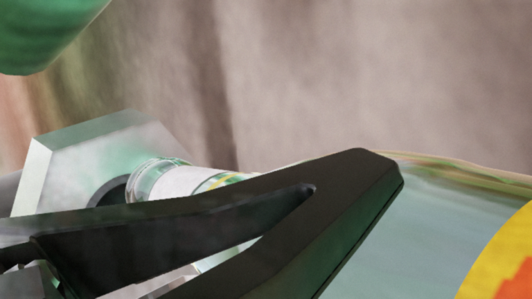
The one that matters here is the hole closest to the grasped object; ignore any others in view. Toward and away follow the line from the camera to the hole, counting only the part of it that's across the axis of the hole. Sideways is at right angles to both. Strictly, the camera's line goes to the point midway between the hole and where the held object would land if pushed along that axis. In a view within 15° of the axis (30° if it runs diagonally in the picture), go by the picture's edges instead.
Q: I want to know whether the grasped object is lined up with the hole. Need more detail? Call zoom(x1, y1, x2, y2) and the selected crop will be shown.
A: zoom(0, 39, 260, 299)
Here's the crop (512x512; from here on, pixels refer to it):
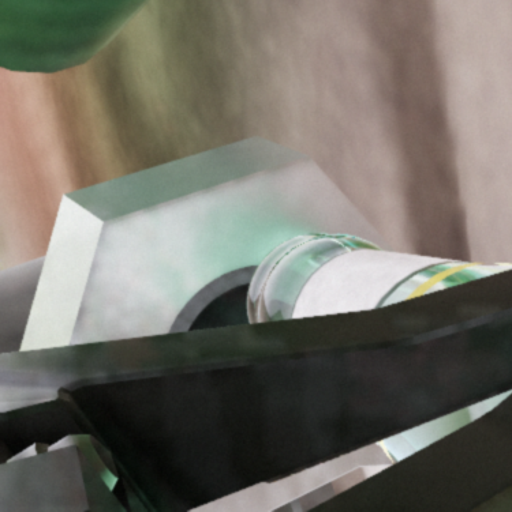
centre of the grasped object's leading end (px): (306, 296)
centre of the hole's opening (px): (252, 355)
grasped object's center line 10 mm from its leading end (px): (328, 307)
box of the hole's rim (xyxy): [178, 281, 320, 426]
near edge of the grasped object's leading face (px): (256, 262)
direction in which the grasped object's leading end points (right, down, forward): [-0.57, -0.14, 0.81]
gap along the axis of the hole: 6.5 mm
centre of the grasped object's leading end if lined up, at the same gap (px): (266, 365)
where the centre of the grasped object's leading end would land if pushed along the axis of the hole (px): (292, 288)
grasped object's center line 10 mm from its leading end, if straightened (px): (330, 311)
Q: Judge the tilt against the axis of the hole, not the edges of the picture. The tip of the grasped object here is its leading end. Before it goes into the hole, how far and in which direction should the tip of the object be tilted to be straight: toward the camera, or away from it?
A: 5.4° toward the camera
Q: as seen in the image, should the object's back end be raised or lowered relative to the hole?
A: it should be lowered.
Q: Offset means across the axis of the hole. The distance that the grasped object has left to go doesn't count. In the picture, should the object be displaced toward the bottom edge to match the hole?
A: Yes
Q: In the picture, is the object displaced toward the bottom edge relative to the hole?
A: No
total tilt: 5.8 degrees
